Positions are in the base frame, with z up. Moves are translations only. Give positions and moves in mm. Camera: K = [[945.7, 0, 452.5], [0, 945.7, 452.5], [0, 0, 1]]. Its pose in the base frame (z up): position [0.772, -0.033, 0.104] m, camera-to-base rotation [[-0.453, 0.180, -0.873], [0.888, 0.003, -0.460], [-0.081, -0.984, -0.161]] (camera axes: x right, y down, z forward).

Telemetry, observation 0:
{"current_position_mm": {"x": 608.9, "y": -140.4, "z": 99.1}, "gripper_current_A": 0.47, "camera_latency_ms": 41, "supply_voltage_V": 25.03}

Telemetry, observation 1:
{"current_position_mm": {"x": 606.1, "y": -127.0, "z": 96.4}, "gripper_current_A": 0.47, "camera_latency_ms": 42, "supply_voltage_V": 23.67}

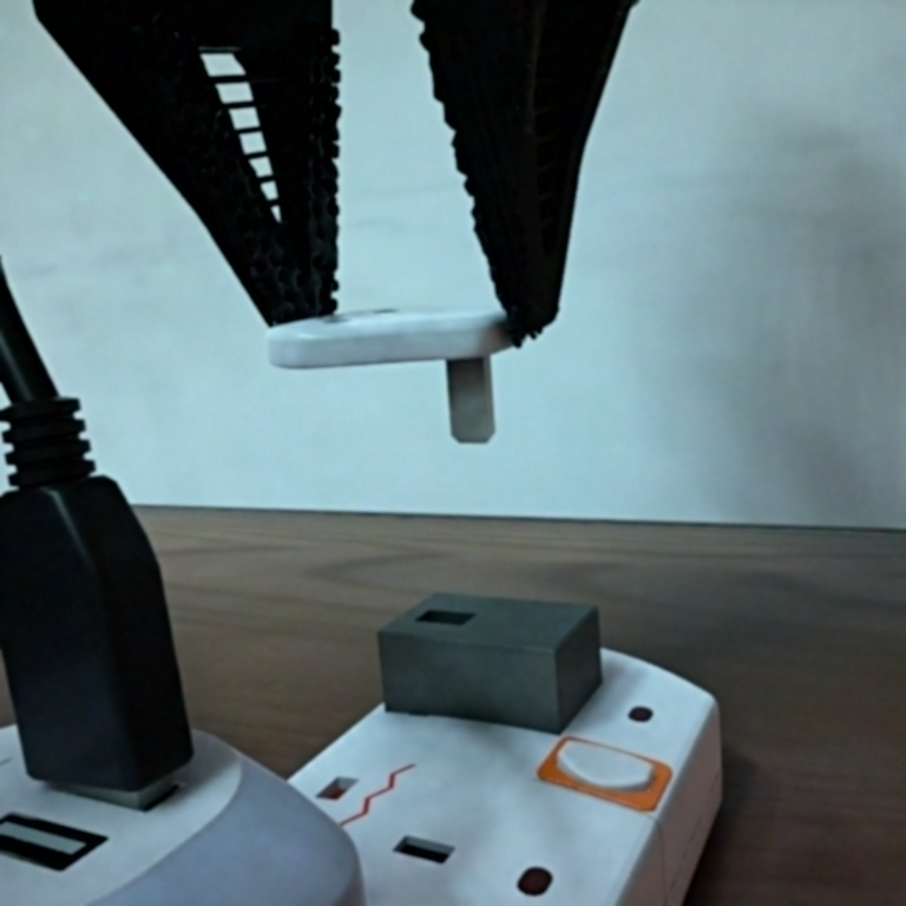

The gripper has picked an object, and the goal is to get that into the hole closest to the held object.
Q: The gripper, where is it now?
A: {"x": 606.1, "y": -127.0, "z": 96.4}
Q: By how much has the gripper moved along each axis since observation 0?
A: {"x": -2.8, "y": 13.4, "z": -2.7}
